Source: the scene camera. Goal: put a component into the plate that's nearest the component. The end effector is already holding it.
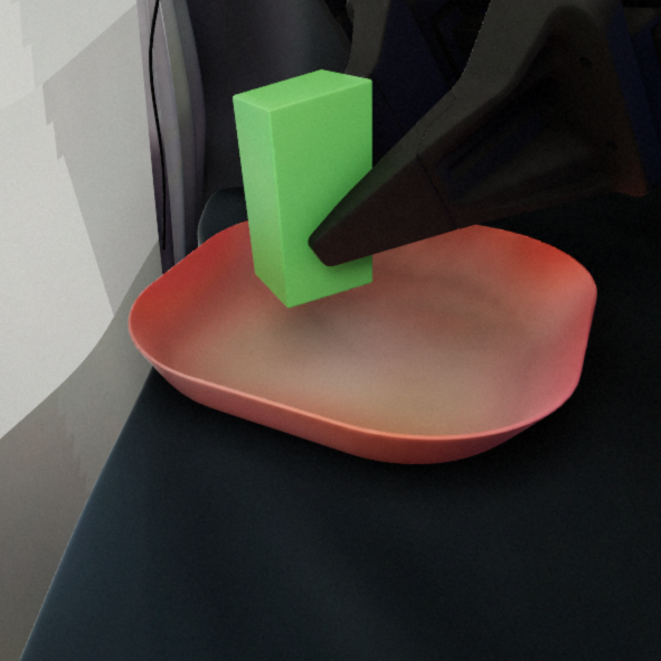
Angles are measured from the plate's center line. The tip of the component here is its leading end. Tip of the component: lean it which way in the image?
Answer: Left
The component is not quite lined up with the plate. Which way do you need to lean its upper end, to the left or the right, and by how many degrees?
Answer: To the right, 5°
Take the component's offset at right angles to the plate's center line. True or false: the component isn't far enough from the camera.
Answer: True
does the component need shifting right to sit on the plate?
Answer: yes
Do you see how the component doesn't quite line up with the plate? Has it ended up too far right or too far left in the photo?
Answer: It's ended up too far left.
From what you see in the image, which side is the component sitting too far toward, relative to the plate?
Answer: The left
